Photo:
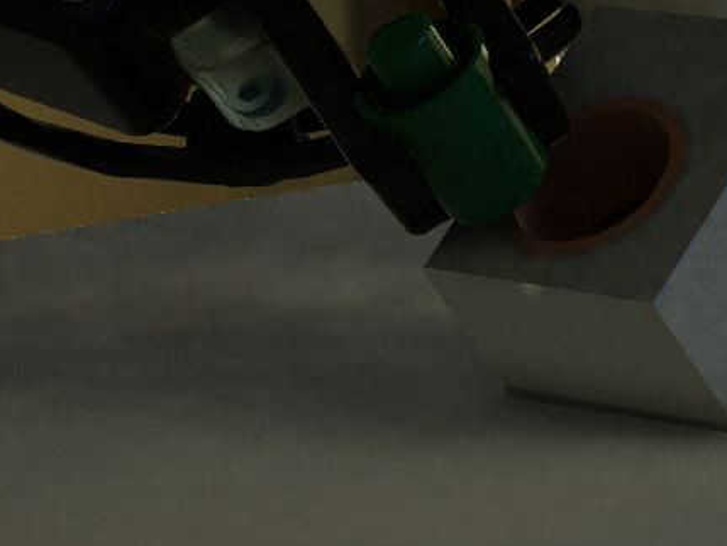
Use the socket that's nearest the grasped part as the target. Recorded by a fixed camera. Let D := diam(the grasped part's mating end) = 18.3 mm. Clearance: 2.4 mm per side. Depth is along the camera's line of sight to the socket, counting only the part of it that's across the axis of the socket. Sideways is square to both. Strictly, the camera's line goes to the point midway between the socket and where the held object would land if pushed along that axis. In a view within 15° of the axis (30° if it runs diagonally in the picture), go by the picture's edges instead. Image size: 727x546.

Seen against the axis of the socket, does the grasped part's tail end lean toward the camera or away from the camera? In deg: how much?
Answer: away, 4°

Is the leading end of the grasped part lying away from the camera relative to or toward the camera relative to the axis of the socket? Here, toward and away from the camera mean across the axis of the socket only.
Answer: away

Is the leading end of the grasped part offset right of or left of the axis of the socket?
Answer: left

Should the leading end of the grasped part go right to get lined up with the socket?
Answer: yes

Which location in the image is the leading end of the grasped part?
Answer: (497, 183)

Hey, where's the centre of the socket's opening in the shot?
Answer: (591, 175)

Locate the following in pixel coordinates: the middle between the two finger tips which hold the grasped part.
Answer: (470, 145)

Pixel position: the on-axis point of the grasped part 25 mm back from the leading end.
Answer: (406, 50)

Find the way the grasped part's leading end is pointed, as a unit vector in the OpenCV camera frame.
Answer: [0.46, 0.68, 0.57]

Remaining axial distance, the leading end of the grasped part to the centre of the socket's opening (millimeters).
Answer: 3.0 mm

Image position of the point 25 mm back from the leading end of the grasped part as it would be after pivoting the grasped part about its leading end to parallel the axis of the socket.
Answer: (409, 57)

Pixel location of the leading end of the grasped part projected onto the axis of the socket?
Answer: (581, 160)

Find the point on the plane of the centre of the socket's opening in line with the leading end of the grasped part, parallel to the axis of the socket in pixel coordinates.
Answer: (507, 197)
